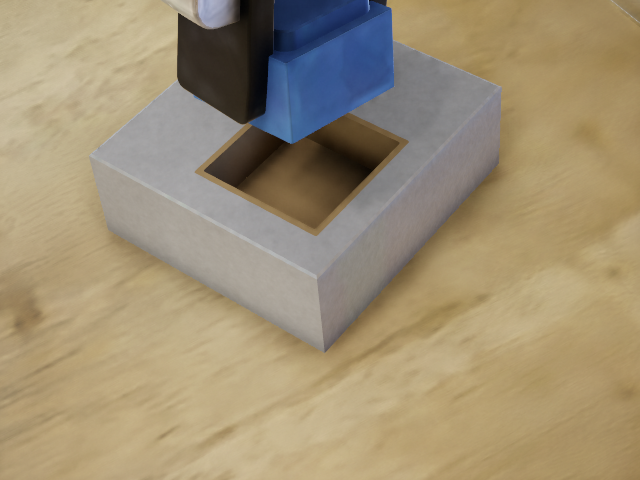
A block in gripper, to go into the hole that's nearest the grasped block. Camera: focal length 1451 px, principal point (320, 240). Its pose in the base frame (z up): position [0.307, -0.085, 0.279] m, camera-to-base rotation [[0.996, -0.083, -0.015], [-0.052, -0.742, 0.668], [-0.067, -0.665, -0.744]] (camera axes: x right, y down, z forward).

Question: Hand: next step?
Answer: Tilt the block's top 13° closer to the camera, pivoting on its leading end. Turn it 7° counterclockwise, as seen from its top. Move the block 5 mm farther from the camera. Then slide it straight in.

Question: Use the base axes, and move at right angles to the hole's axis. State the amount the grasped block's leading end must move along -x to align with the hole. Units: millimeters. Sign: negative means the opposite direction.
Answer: 0

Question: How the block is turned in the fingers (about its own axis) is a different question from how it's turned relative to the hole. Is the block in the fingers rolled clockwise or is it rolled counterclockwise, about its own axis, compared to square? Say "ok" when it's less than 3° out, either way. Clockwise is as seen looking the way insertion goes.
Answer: ok

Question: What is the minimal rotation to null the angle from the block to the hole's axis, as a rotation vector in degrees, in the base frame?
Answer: [13, -1, 0]

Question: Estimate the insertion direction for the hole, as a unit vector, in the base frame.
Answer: [0.00, 0.00, -1.00]

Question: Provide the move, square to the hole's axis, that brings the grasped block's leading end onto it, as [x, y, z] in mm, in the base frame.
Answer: [0.1, 5.2, 0.0]
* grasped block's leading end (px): (293, 92)
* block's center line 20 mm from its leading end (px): (287, 9)
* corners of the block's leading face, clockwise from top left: (192, 97), (295, 44), (395, 86), (292, 144)
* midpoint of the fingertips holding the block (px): (283, 69)
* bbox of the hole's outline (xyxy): [203, 90, 400, 229]
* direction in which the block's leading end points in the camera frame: [0.06, 0.82, 0.57]
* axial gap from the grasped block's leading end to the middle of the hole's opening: 25 mm
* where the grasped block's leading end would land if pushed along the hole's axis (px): (302, 172)
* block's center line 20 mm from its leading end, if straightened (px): (286, 21)
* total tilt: 13°
